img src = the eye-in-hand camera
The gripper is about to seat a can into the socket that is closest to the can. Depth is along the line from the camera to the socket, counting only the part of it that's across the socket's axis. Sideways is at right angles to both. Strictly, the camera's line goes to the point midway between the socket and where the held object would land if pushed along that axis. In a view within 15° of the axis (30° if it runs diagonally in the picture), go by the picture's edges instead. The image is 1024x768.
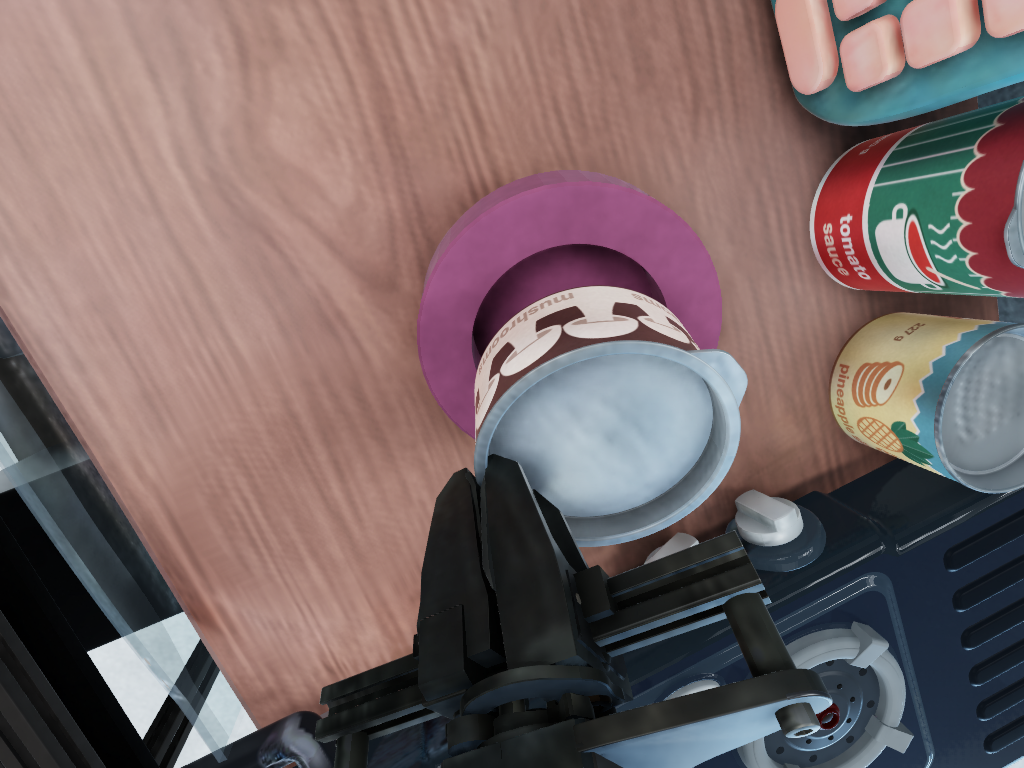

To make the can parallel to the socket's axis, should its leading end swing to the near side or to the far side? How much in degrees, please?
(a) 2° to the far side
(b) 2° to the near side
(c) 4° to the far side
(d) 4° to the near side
c
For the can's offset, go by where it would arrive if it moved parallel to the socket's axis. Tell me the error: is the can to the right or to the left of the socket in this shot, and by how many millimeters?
To the left, 0.8 millimeters
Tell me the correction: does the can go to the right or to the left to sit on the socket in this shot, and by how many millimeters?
To the right, 0.8 millimeters
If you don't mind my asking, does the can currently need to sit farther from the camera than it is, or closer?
closer
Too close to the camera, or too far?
Too far.
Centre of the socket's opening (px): [571, 343]
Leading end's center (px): [584, 386]
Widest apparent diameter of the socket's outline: 201 px
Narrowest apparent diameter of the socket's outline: 177 px
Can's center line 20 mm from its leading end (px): [598, 428]
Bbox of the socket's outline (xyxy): [471, 244, 669, 425]
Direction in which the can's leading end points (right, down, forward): [-0.08, -0.56, 0.83]
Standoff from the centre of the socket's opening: 27.0 mm
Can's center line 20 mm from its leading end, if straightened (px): [598, 424]
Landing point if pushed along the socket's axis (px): [570, 347]
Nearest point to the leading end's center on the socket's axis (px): [585, 382]
